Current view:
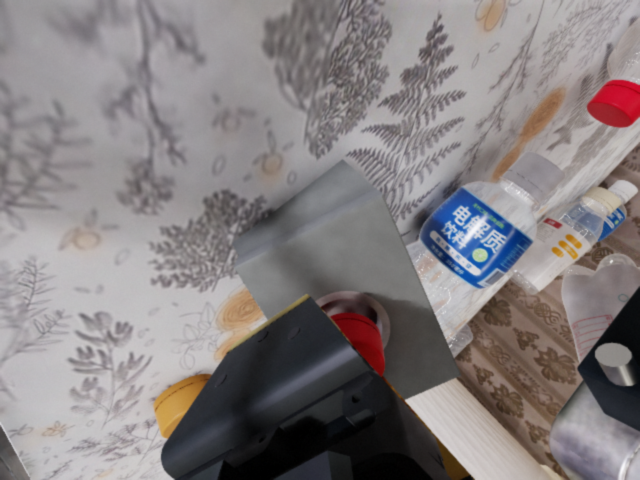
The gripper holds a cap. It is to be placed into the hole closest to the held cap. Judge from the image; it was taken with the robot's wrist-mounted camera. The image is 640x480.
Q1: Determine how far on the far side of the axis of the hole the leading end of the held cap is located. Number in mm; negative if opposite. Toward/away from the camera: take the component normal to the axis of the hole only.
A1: 1.4
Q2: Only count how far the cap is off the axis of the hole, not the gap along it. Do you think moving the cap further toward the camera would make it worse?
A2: No
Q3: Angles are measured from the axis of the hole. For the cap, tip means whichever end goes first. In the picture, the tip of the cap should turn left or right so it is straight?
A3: left
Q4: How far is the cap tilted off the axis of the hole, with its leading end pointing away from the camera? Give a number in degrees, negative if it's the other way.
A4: -6
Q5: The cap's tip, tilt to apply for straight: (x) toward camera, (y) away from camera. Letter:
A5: y
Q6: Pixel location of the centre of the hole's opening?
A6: [344, 332]
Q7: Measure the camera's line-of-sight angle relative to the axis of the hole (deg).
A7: 35
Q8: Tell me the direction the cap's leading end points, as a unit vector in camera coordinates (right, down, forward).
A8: [0.05, -0.44, 0.90]
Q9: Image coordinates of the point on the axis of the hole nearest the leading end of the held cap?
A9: [345, 336]
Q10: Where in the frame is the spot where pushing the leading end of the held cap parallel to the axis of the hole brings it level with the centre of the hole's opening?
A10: [346, 335]
